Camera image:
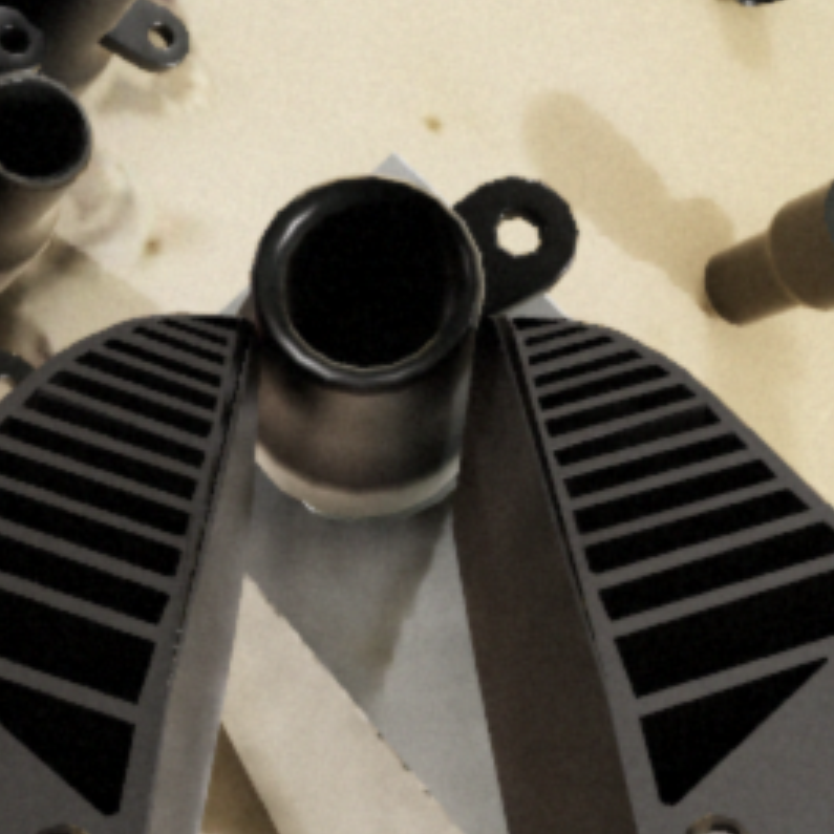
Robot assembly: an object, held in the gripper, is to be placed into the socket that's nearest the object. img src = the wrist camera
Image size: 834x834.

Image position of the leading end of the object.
(362, 391)
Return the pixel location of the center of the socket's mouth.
(373, 395)
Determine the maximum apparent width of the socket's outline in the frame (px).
257 px
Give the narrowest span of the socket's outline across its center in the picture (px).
238 px
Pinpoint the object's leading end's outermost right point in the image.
(486, 392)
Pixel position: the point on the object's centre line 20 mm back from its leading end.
(364, 345)
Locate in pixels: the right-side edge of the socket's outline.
(499, 389)
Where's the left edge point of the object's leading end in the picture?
(236, 390)
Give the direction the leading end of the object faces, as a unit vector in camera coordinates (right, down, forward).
[-0.07, 0.34, 0.94]
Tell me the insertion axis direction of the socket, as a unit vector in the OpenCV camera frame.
[0.17, 0.38, 0.91]
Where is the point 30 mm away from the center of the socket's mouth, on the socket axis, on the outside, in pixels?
(299, 309)
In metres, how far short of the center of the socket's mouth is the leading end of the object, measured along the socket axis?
0.004 m
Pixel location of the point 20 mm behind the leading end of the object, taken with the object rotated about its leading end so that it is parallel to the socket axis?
(313, 336)
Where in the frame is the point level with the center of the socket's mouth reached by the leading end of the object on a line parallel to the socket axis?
(370, 401)
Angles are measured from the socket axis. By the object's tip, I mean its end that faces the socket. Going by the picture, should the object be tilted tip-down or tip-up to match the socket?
tip-down
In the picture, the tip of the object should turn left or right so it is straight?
right
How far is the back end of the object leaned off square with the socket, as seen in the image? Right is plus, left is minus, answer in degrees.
14°
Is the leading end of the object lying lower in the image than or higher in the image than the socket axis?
Lower
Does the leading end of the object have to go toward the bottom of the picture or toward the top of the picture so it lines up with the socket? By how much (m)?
Up, 0.001 m
